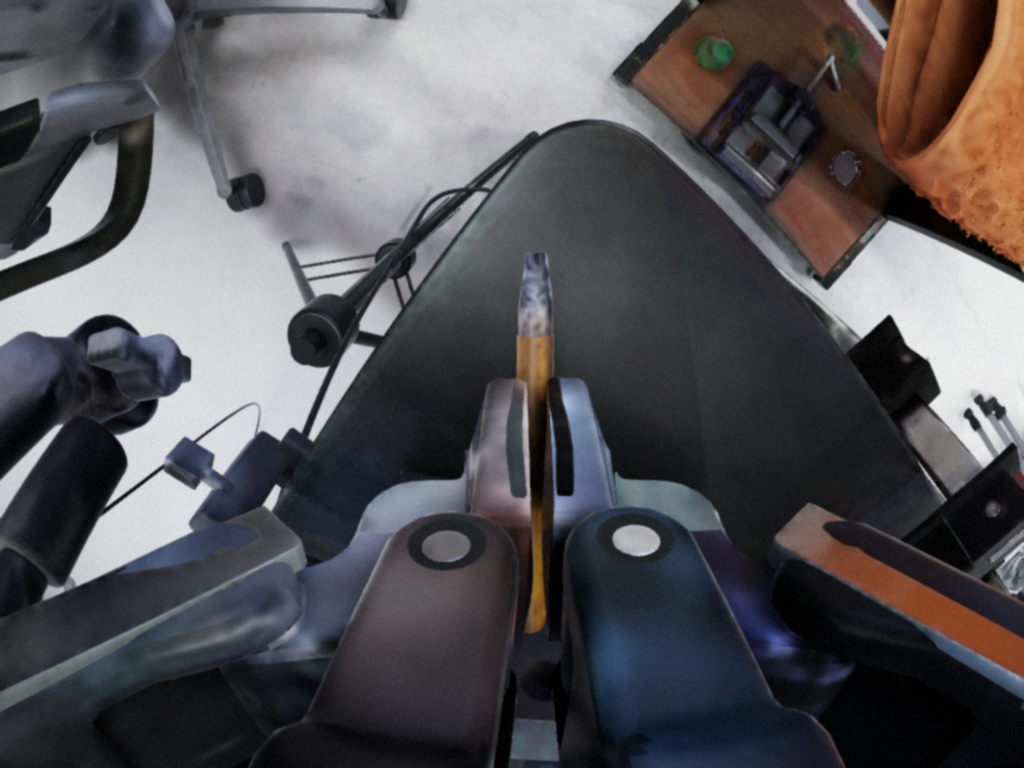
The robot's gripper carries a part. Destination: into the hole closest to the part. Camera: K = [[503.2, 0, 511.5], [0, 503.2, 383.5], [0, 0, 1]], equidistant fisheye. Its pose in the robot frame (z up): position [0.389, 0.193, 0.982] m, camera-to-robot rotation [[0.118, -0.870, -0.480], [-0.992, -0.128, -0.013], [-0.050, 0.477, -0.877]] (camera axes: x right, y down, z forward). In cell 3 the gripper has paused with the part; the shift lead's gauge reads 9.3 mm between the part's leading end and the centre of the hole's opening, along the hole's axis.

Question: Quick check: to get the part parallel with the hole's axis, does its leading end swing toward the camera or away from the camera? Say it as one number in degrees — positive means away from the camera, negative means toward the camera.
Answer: 12

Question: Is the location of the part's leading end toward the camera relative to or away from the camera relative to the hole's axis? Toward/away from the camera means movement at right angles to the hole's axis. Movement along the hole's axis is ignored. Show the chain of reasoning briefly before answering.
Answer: Leading end at (529, 625), hole at (543, 680)
Gap along the axis ≈ 9.3 mm
Pushed straight in, it lands at (523, 648)
Its miss has a component of 25.8 px away from the camera
Scale that way ≈ 3.85 px/mm
Offset = 25.8 / 3.85 = 6.7 mm
Answer: away

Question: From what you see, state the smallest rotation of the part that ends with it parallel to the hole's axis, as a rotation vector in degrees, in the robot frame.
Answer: [0, -14, -7]

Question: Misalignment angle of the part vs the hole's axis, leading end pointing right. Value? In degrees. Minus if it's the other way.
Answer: 10

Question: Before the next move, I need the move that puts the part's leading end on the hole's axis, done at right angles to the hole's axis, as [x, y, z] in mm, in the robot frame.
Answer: [0.0, -4.4, 8.0]

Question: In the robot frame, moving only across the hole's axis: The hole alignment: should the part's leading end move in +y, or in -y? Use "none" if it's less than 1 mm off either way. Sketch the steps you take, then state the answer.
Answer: Move right ≈ 6.1 mm, along [0.00, -0.97, 0.23]
Move away from the camera ≈ -6.7 mm, along [0.00, -0.23, -0.97]
y: 6.1 × -0.97 + -6.7 × -0.23 = -4.4 mm
Answer: -y

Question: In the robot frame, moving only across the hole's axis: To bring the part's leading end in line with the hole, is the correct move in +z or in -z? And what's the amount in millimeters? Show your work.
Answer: Move right ≈ 6.1 mm, along [0.00, -0.97, 0.23]
Move away from the camera ≈ -6.7 mm, along [0.00, -0.23, -0.97]
z: 6.1 × 0.23 + -6.7 × -0.97 = 7.9 mm
Answer: +z, 7.9 mm
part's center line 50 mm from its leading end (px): (534, 391)
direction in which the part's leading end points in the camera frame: [0.00, 0.97, 0.26]
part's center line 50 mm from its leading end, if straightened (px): (579, 426)
